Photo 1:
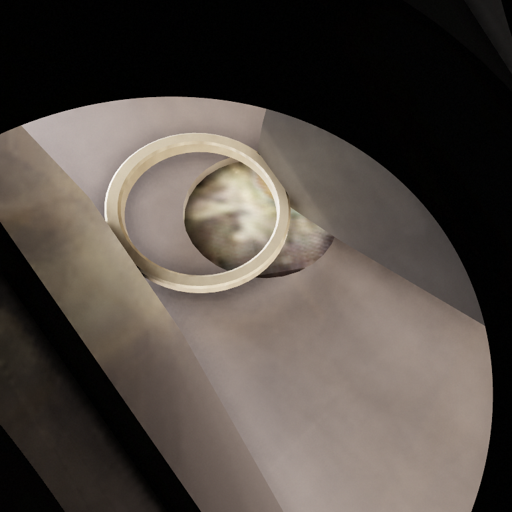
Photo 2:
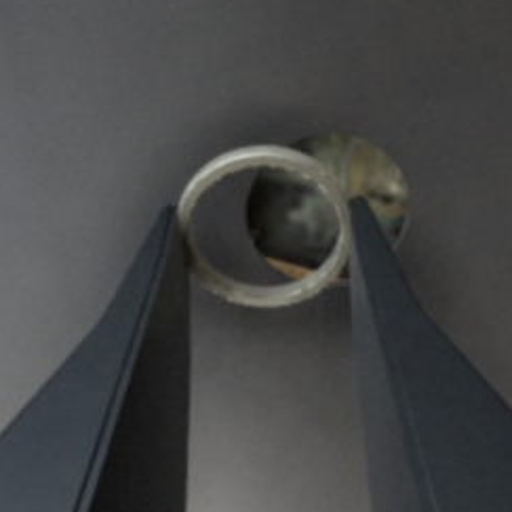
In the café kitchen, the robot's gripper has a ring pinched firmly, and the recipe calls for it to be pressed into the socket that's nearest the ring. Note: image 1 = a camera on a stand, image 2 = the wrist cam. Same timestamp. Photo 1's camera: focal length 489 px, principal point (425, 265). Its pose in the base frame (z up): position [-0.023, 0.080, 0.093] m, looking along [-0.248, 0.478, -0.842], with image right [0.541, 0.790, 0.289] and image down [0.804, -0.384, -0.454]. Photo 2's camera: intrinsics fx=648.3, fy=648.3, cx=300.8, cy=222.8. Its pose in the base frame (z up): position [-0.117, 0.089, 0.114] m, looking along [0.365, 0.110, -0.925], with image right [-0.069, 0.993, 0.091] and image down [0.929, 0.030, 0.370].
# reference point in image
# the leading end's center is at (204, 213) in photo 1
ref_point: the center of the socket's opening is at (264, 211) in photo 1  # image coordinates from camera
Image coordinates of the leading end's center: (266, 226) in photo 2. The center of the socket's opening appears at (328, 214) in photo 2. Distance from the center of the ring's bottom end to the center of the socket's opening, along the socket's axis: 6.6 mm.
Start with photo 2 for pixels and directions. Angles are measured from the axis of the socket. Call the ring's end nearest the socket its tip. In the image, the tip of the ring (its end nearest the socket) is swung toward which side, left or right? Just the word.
right
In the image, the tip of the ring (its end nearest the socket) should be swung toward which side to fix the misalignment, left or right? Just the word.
left
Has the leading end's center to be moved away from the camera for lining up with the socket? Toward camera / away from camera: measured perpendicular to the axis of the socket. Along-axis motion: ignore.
Yes
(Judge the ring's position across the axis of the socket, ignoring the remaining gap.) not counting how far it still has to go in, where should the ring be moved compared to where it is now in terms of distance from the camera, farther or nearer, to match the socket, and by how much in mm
farther, 3.2 mm
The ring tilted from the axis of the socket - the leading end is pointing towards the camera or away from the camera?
Towards
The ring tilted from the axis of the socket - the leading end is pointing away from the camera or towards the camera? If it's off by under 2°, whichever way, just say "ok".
Towards
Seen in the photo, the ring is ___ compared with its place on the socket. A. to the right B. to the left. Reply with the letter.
B
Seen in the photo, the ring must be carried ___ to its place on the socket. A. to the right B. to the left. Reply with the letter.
A
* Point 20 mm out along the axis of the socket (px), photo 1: (265, 148)
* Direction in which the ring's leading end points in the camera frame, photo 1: [-0.32, 0.31, 0.90]
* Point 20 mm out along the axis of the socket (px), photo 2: (345, 259)
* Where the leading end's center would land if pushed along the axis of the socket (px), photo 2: (264, 212)
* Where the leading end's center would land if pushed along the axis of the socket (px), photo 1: (207, 232)
